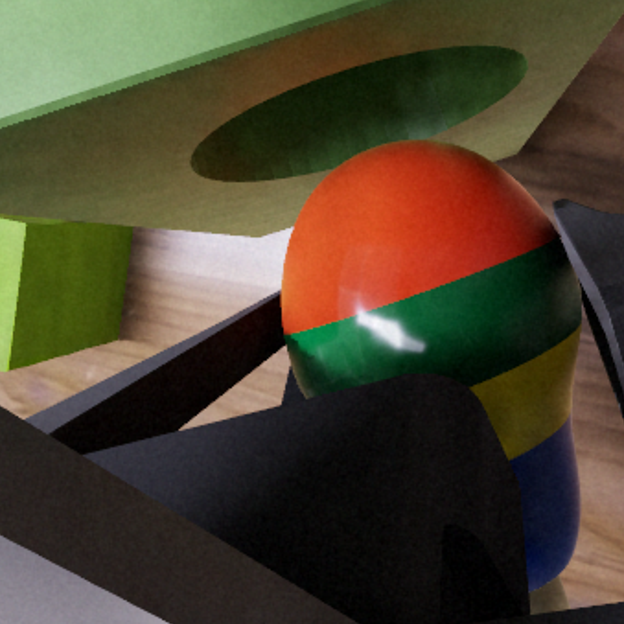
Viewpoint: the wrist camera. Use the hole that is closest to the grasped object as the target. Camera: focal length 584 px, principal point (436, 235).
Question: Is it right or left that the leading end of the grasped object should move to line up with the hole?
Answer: left
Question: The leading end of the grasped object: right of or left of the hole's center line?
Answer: right
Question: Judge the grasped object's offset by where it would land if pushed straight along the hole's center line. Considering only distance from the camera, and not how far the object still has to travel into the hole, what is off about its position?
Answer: It is too far from the camera
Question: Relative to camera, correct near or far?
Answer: Near
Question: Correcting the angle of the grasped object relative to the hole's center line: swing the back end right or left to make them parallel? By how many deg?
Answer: 1° left
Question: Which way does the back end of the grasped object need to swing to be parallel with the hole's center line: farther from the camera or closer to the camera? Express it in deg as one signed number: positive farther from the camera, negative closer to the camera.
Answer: -1
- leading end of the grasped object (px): (377, 149)
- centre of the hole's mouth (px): (365, 125)
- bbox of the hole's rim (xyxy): [191, 46, 527, 181]
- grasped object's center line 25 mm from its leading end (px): (416, 262)
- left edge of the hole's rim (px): (201, 177)
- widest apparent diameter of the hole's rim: 352 px
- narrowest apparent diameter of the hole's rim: 92 px
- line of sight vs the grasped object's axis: 79°
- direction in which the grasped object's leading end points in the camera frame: [-0.33, -0.95, 0.02]
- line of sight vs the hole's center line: 76°
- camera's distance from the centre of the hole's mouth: 11.1 cm
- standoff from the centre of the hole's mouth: 0.22 cm
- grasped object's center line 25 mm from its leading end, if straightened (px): (414, 263)
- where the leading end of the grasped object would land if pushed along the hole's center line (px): (374, 139)
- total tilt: 1°
